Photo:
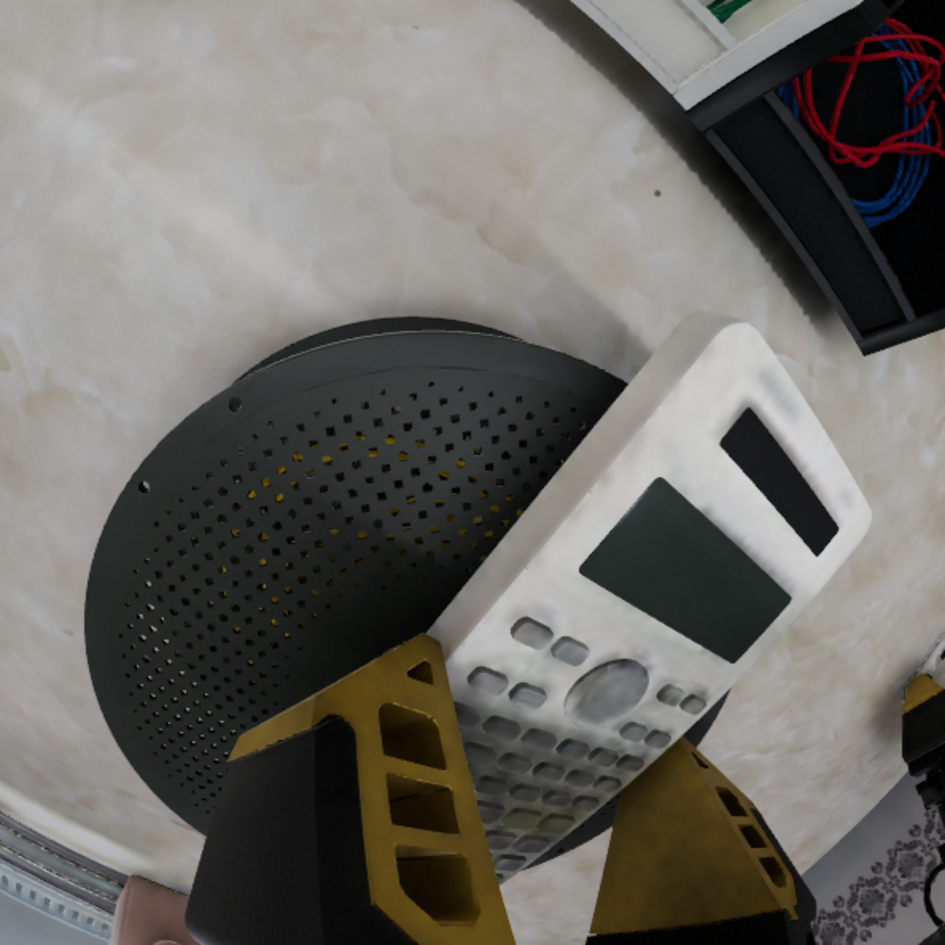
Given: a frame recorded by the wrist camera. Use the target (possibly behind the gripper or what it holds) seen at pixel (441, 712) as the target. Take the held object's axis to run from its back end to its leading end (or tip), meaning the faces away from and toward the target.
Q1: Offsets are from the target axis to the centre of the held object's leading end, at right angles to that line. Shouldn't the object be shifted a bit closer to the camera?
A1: No
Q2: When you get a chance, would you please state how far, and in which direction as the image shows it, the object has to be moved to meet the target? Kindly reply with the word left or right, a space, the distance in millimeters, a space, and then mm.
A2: left 31.7 mm
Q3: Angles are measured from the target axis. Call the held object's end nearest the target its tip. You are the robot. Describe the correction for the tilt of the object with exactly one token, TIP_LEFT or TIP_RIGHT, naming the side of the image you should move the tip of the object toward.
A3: TIP_RIGHT
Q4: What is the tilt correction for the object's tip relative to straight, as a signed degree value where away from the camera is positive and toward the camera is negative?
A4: +6°
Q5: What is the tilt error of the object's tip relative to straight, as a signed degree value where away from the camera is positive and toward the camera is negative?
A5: -6°
